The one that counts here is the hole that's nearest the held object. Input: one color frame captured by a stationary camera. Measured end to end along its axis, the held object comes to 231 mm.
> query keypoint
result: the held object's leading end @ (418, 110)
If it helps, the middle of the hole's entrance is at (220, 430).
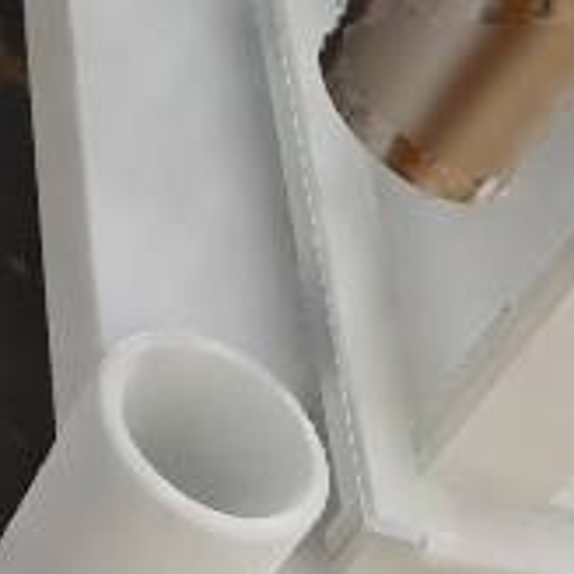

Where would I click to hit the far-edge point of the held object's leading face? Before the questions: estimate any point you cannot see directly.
(452, 60)

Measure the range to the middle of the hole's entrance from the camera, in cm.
12.6 cm

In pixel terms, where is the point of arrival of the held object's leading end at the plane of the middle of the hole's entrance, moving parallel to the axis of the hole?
(238, 379)

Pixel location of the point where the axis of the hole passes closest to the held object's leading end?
(403, 161)

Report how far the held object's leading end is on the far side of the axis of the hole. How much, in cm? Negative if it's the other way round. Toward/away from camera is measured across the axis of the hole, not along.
0.64
